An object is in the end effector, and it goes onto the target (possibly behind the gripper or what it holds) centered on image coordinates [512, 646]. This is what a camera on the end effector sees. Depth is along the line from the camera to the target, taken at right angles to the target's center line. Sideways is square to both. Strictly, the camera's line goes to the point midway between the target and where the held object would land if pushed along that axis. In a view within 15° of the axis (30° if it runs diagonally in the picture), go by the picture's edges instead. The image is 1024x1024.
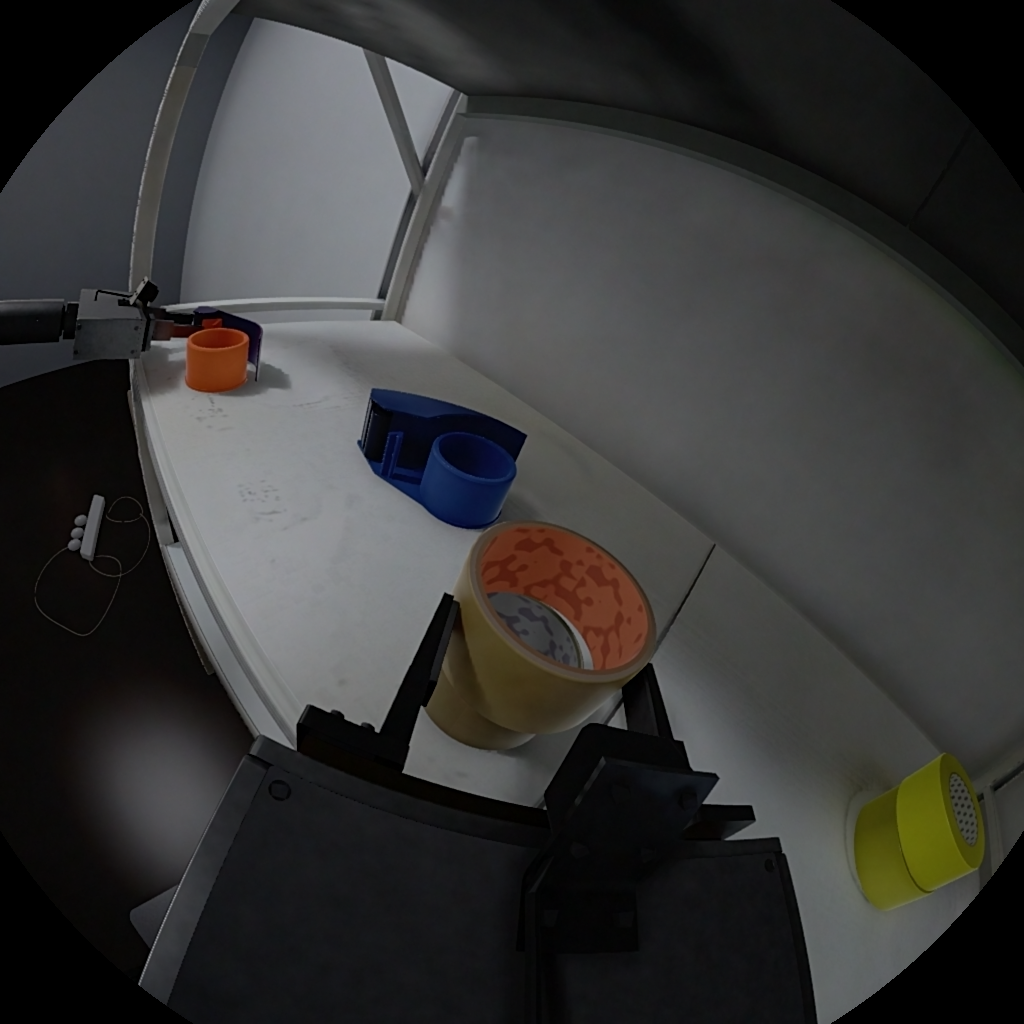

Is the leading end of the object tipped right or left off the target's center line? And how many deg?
0 deg

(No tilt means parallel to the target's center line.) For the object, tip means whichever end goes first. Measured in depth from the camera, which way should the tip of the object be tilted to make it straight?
Away from the camera

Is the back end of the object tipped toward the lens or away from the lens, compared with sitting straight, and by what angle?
Away from the lens, 2°

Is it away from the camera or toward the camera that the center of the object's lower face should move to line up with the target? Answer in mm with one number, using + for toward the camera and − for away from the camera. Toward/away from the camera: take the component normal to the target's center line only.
-11

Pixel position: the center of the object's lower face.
[524, 652]

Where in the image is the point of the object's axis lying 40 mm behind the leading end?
[562, 600]

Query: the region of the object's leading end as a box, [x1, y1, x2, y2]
[436, 584, 602, 734]

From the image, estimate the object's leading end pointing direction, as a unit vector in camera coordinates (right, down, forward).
[-0.37, 0.75, 0.54]

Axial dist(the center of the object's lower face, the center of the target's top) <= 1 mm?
No

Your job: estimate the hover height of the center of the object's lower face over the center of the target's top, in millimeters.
14 mm

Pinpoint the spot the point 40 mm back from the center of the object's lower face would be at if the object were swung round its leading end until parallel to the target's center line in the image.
[561, 601]

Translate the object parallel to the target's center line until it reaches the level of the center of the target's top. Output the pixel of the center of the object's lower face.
[513, 666]
